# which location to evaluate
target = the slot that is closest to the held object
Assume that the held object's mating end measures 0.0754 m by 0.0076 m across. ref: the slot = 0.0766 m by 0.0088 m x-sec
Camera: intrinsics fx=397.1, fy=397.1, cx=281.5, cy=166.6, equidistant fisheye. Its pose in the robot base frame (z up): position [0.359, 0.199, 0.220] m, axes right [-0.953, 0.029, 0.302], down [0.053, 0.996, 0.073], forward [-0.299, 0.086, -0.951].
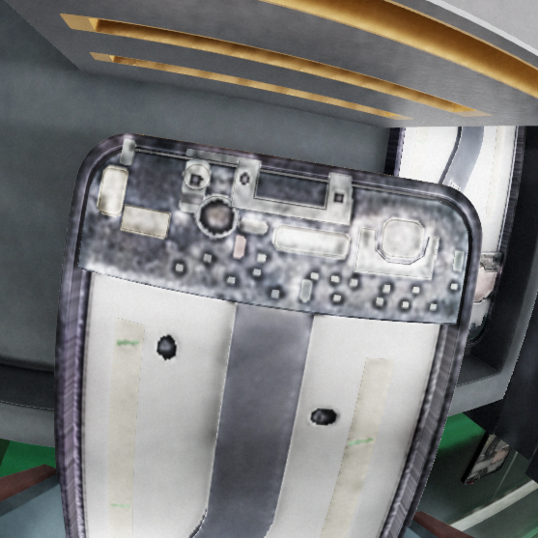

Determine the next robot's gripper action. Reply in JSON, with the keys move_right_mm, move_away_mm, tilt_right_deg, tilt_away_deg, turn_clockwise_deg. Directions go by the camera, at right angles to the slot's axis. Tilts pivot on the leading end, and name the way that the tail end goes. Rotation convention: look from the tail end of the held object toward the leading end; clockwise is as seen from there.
{"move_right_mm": 0.3, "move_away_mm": -0.6, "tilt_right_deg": 0, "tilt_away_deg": 10, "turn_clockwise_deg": 16}
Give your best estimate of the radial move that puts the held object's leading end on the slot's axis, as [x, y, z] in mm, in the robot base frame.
[-0.1, 0.0, 0.6]
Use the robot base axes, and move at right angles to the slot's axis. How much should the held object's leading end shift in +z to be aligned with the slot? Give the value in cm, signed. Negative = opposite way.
0.06
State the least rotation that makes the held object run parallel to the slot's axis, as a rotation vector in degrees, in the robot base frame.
[-9, 2, 3]
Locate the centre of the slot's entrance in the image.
x=308, y=66
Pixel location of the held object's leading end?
x=291, y=161
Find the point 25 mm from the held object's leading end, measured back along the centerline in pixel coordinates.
x=268, y=301
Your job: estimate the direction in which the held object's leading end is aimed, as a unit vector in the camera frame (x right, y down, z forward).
[0.16, -0.98, 0.15]
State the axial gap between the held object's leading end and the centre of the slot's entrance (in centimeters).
1.72
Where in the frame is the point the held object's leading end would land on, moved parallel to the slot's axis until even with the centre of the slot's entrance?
x=306, y=67
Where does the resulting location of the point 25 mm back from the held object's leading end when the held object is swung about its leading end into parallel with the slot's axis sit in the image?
x=269, y=295
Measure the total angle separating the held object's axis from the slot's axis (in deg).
10
